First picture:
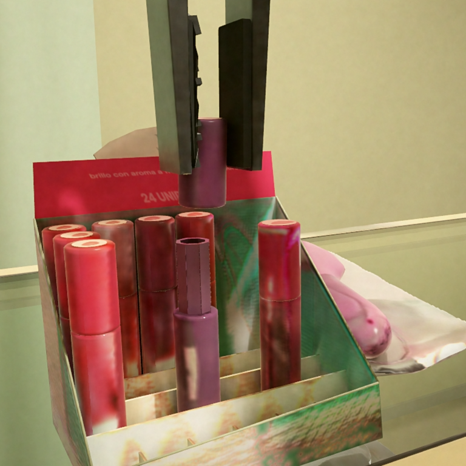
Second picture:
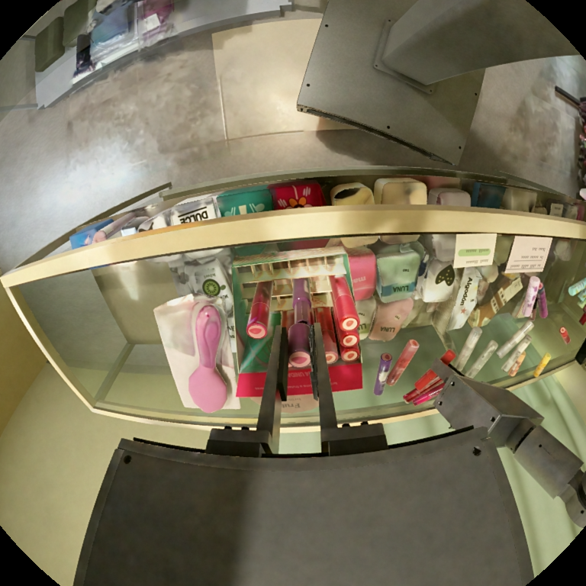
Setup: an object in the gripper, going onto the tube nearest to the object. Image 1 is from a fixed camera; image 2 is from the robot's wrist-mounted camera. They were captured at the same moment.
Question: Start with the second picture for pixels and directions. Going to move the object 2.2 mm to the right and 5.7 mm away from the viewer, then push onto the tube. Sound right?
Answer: No. Tilt the object's rear end 4° away from the viewer, pivoting on its leading end. Then make that move, and push it straight on.

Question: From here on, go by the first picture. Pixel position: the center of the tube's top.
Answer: (192, 240)

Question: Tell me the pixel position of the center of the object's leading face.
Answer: (202, 204)

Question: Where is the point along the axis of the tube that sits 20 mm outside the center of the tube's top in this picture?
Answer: (190, 186)

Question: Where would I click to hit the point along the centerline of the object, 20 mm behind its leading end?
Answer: (202, 147)

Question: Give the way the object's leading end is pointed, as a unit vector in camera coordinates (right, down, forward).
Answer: [-0.02, 0.97, 0.25]

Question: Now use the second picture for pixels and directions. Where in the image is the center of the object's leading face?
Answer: (300, 331)

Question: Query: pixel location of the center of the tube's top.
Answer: (302, 325)

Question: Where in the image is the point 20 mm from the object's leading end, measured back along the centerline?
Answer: (299, 349)

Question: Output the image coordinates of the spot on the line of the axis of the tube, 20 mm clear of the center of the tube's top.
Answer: (303, 342)

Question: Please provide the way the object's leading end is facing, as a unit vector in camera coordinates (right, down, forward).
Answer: [0.03, -0.48, 0.88]

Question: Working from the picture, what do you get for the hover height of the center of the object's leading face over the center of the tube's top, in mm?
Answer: 14.2

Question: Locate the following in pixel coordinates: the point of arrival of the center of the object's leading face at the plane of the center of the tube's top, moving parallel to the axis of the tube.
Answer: (299, 319)

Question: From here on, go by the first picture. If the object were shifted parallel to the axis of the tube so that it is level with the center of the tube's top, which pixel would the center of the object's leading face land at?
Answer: (203, 243)
